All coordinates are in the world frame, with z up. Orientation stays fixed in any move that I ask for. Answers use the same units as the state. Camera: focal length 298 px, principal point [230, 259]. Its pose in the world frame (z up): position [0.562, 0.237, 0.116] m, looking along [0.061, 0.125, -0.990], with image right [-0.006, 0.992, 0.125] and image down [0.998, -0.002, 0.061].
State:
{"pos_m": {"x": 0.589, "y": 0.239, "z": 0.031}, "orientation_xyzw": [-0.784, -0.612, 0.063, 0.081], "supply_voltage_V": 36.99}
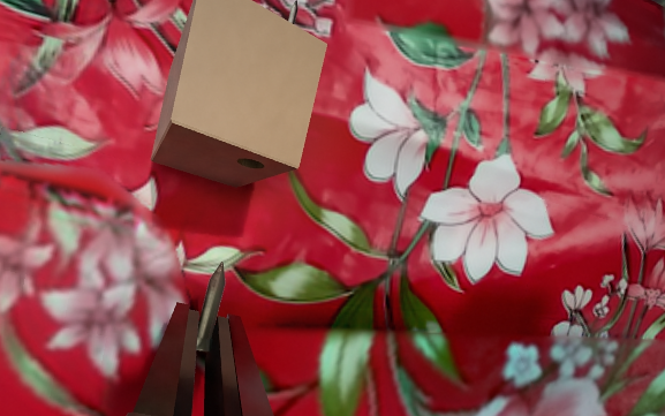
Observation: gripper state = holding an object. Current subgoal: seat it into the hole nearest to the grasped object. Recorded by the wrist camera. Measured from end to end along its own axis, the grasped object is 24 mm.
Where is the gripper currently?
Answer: {"x": 0.589, "y": 0.239, "z": 0.031}
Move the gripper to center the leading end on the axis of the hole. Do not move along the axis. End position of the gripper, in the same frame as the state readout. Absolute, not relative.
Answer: {"x": 0.589, "y": 0.241, "z": 0.032}
